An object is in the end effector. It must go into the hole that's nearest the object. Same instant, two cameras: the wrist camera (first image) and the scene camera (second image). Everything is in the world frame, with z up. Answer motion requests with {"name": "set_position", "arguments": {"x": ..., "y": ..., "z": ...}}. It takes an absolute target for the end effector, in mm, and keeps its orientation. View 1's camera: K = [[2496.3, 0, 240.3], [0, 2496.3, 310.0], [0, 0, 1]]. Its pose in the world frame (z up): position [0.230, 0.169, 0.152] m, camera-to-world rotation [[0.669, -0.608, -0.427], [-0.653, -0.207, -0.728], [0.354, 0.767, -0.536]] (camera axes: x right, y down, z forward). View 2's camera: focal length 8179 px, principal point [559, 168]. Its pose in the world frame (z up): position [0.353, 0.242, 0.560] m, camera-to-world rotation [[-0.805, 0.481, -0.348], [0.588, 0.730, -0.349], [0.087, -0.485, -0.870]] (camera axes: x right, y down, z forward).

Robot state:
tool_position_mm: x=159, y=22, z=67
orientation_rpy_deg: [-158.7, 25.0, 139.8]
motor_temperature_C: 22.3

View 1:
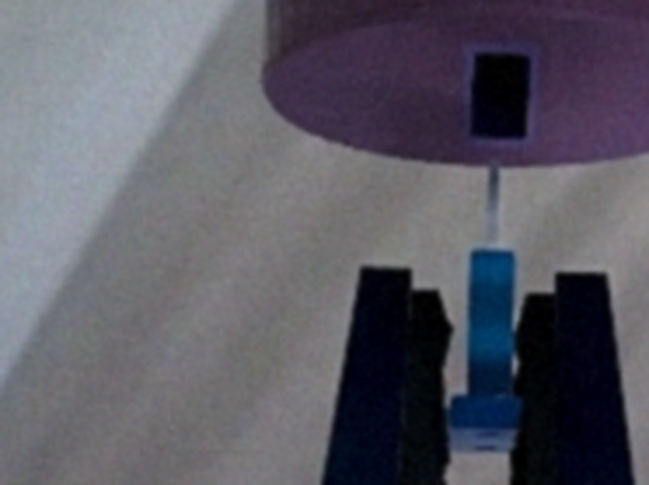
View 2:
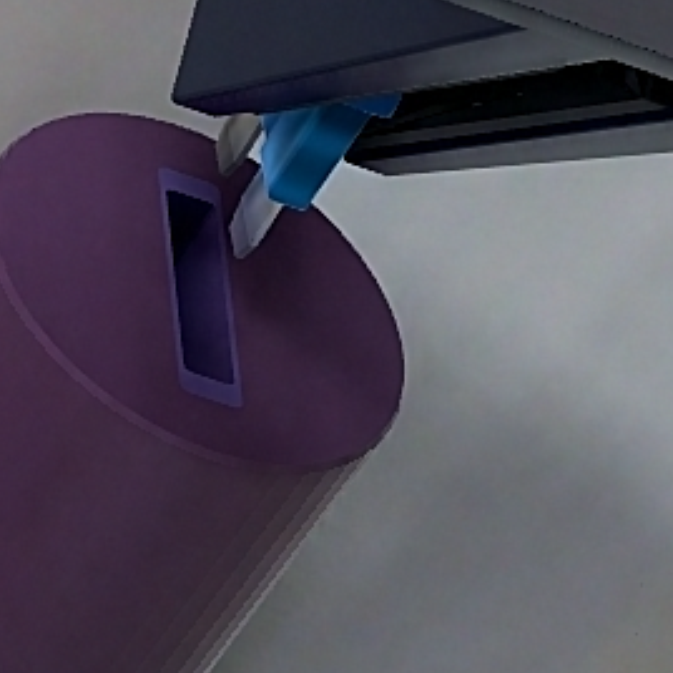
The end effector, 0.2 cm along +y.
{"name": "set_position", "arguments": {"x": 159, "y": 24, "z": 67}}
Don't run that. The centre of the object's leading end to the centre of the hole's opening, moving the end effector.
{"name": "set_position", "arguments": {"x": 164, "y": 26, "z": 65}}
